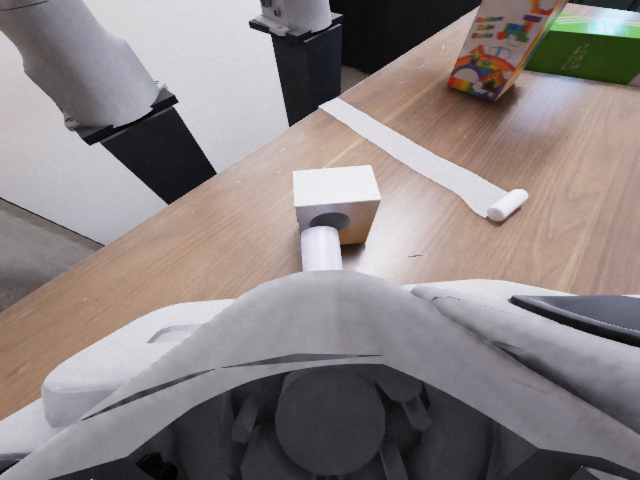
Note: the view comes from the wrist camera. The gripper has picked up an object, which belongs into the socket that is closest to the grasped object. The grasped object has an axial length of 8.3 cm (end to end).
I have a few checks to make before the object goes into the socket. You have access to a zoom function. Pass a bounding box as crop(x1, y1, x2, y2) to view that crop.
crop(270, 190, 370, 290)
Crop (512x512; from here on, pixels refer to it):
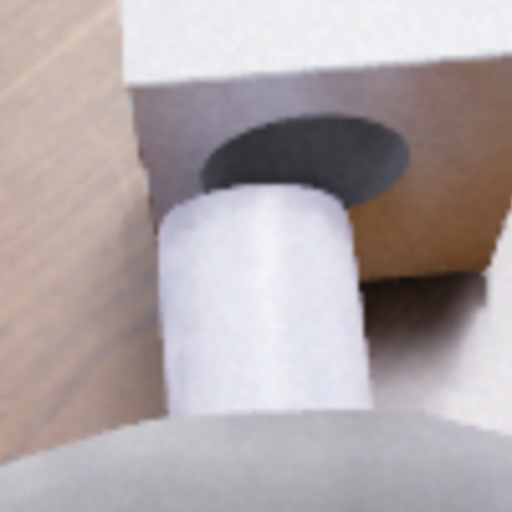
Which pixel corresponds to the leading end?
[252, 221]
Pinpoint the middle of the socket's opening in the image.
[305, 170]
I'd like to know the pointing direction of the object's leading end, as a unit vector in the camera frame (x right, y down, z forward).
[-0.09, -0.90, 0.42]
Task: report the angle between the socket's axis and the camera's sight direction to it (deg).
56°
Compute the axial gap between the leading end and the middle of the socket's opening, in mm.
4 mm
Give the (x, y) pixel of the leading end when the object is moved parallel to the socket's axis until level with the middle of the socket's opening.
[250, 202]
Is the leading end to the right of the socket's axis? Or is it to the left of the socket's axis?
left
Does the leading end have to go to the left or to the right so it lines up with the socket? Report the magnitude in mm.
right, 11 mm
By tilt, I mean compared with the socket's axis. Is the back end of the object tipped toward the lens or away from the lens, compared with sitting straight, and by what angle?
Away from the lens, 5°
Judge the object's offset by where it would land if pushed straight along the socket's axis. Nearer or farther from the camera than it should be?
farther
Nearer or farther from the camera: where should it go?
nearer
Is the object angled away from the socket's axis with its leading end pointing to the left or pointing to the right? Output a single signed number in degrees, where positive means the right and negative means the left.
+1
